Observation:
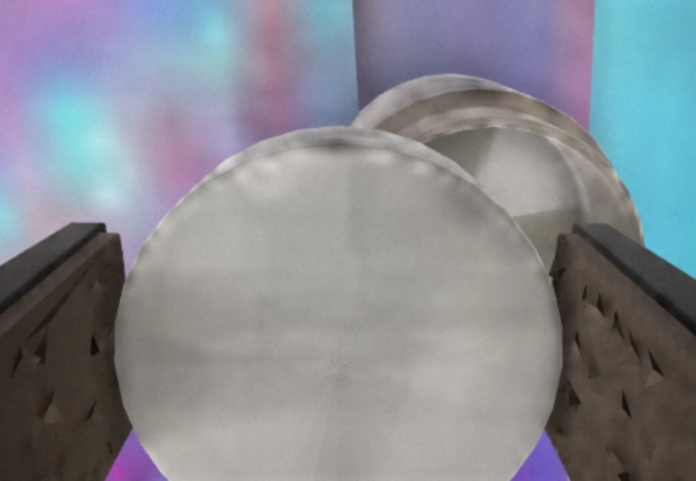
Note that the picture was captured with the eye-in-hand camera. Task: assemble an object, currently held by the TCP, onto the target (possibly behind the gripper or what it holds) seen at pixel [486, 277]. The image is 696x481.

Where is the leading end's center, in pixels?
[338, 315]

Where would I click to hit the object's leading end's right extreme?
[526, 274]

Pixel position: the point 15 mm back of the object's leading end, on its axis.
[337, 369]

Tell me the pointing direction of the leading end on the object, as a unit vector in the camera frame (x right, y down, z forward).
[0.01, -0.29, 0.96]

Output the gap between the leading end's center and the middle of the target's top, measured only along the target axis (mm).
10 mm

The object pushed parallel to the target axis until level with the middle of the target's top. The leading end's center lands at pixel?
[340, 287]

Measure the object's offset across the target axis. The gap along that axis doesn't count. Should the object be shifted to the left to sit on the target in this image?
No

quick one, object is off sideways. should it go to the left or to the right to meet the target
to the right

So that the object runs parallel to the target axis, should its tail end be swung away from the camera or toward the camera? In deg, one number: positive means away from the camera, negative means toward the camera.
1
